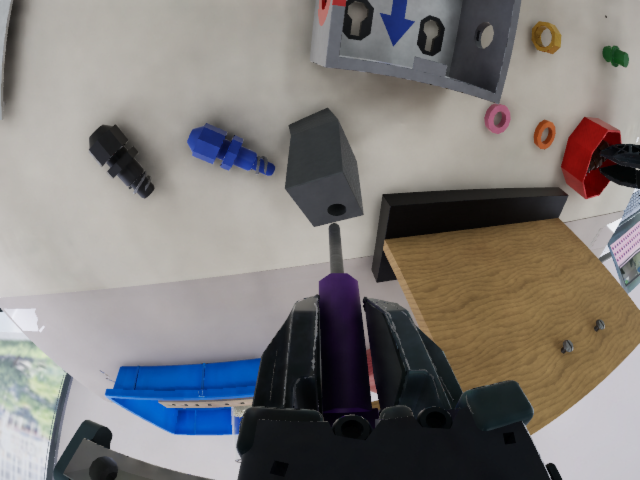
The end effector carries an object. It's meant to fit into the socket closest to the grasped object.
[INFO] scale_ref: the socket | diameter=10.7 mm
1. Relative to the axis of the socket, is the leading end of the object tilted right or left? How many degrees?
1° left
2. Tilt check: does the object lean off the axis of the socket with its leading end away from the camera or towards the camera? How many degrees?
18° away
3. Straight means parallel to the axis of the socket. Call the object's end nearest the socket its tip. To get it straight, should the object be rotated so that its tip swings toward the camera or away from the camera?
Toward the camera
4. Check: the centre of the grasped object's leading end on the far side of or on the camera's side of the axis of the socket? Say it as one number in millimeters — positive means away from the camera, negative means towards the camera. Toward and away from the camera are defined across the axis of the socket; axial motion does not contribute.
0
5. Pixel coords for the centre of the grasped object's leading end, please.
(333, 225)
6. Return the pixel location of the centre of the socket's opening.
(336, 209)
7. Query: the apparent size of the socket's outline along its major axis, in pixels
19
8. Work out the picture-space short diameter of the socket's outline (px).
12
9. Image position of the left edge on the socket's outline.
(327, 210)
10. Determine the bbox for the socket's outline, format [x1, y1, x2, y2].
[327, 203, 346, 215]
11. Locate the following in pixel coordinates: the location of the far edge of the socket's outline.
(337, 215)
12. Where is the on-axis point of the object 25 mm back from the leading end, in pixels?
(336, 257)
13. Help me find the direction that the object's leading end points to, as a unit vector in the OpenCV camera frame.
[0.00, -0.64, 0.77]
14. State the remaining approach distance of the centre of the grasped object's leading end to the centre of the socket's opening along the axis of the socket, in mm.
10 mm
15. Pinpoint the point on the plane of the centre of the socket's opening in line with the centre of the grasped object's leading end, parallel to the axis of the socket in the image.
(333, 210)
